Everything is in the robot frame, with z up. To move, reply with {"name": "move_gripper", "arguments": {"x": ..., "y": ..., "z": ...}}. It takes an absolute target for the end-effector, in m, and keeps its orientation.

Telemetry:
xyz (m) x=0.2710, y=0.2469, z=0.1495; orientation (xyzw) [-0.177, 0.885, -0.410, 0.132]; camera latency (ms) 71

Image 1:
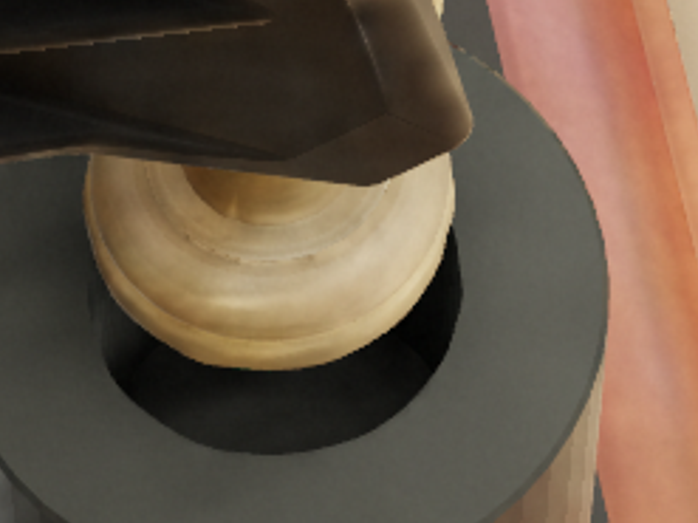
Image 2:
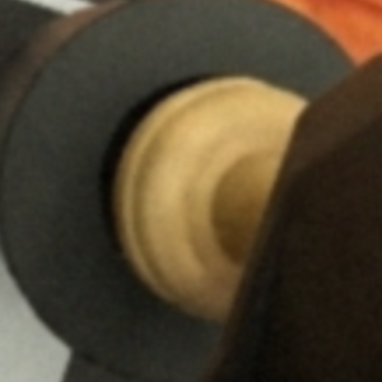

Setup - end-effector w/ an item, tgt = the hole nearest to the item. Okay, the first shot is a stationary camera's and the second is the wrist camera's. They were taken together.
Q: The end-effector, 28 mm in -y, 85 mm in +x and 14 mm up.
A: {"name": "move_gripper", "arguments": {"x": 0.3560, "y": 0.2189, "z": 0.1635}}
